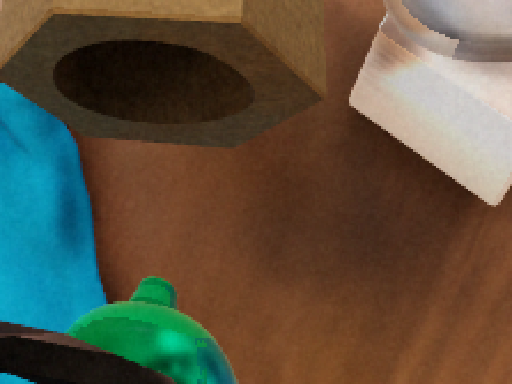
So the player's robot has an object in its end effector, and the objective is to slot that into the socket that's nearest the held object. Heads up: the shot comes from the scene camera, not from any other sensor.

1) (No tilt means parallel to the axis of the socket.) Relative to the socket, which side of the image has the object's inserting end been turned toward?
Right

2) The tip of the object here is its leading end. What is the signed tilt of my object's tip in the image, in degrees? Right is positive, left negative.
3°

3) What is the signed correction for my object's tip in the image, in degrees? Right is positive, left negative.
-3°

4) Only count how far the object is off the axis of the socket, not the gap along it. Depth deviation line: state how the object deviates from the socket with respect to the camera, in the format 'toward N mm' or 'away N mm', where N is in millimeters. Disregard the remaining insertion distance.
away 4.3 mm

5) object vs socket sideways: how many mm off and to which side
2.5 mm, right

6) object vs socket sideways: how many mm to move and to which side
2.5 mm, left

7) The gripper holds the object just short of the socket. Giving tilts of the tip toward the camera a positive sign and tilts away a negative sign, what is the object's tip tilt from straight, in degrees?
+3°

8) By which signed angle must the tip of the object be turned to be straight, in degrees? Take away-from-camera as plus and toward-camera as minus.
+3°

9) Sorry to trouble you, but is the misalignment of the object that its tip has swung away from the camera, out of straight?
No
